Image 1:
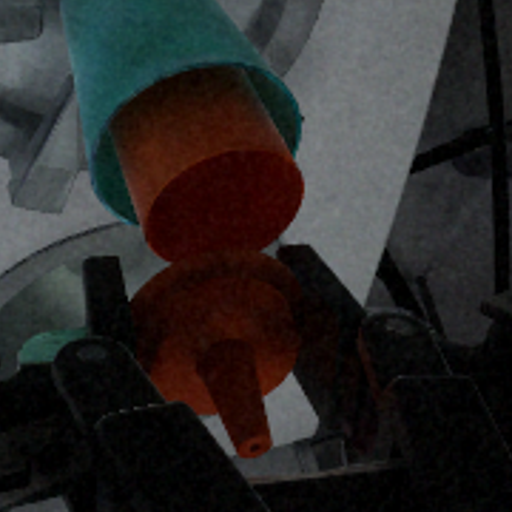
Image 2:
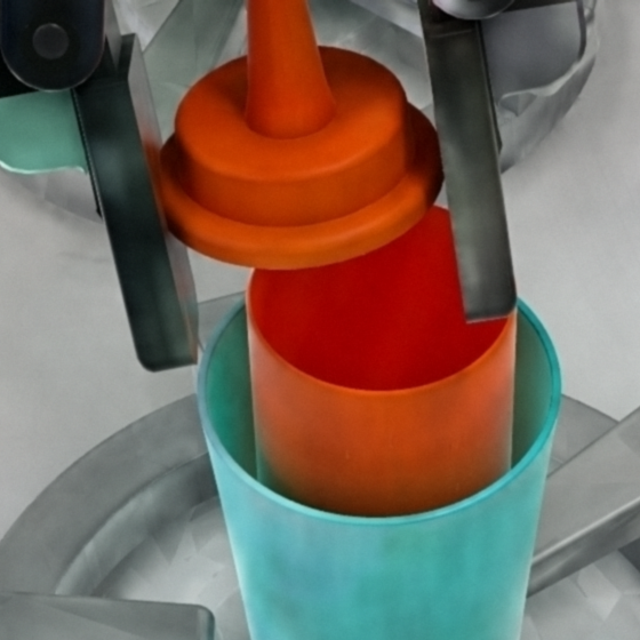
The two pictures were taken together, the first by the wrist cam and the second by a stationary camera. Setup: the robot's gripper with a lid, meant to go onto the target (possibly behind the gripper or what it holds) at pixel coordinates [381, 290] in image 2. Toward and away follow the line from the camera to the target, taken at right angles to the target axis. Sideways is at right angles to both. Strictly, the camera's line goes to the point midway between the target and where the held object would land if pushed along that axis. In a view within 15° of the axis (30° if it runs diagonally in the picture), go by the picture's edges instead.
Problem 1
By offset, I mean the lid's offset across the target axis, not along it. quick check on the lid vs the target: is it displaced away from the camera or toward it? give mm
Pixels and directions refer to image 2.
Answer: toward the camera, 3.7 mm
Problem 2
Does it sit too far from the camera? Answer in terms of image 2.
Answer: No.
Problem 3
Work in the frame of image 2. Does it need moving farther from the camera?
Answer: Yes.
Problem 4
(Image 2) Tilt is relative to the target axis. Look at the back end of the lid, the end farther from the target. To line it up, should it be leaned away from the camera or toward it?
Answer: Toward it
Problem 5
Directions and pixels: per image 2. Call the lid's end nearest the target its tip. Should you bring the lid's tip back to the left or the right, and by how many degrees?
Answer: The left, 3°
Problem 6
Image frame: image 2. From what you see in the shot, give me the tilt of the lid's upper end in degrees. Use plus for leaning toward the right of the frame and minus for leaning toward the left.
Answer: -3°
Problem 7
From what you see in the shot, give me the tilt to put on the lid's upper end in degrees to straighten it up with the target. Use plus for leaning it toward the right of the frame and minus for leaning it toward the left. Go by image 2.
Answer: 3°
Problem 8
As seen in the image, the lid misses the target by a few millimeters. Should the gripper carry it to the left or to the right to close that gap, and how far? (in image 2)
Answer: To the right, 9.6 mm
